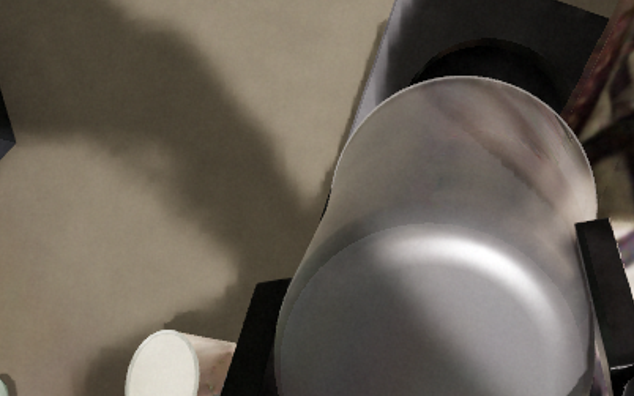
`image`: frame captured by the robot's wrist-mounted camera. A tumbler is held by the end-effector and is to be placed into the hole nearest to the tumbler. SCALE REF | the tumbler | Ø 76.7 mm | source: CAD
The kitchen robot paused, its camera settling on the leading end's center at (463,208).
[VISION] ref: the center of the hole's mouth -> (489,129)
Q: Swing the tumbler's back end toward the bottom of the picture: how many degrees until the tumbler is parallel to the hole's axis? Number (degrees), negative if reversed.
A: -8.3

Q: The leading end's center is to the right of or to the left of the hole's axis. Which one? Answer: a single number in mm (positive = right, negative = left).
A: -16

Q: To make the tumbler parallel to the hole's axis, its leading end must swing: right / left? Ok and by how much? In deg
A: 5.4° left

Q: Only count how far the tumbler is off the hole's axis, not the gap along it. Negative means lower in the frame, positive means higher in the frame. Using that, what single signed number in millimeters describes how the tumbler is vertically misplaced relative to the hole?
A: -22 mm

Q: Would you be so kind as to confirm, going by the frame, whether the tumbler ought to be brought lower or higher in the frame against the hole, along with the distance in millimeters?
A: Higher, 22 mm

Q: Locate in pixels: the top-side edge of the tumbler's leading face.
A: (462,75)

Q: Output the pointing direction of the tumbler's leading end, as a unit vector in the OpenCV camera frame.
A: [0.01, -0.14, 0.99]

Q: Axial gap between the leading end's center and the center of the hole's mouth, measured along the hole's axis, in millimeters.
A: Can't tell exactly when looking along the axis: roughly 97 to 133 mm. A look from the side would settle it.

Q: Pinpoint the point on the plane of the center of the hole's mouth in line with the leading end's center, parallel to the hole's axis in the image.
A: (451,182)

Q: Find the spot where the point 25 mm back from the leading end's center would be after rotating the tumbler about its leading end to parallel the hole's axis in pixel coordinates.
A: (468,217)
